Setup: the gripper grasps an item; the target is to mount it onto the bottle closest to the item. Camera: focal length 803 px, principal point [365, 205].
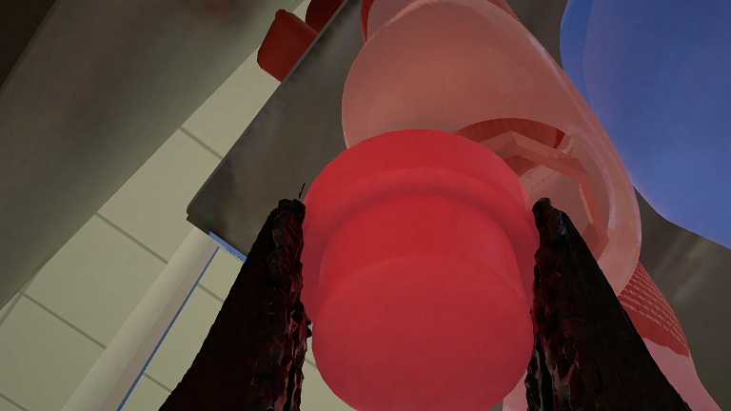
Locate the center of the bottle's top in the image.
[510, 238]
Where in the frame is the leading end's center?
[415, 238]
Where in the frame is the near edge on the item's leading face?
[396, 130]
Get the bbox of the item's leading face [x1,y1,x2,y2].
[298, 129, 534, 332]
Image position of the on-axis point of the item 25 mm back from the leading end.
[421, 339]
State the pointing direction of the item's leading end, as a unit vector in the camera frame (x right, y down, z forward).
[0.02, -0.48, 0.88]
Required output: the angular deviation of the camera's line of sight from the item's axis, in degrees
31 degrees
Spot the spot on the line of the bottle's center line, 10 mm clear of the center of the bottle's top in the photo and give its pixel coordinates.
[517, 265]
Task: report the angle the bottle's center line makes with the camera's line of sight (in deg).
25 degrees
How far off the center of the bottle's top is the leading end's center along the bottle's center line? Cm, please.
0.36 cm
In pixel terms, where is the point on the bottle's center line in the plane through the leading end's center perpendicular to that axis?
[512, 247]
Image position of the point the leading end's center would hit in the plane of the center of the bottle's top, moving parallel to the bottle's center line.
[415, 229]
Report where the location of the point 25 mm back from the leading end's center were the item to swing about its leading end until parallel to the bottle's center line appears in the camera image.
[417, 319]
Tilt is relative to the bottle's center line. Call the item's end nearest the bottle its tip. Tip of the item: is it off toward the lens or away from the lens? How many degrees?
Toward the lens, 7°
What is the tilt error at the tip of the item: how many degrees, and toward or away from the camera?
7° toward the camera
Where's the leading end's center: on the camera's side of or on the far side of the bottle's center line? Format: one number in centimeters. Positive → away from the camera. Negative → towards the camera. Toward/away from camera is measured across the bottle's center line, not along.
-0.39
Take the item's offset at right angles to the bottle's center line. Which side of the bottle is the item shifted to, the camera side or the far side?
The camera side, 3.9 mm.
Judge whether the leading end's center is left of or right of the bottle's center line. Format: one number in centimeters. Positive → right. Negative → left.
-1.44
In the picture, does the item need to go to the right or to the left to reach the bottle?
It needs to go to the right.
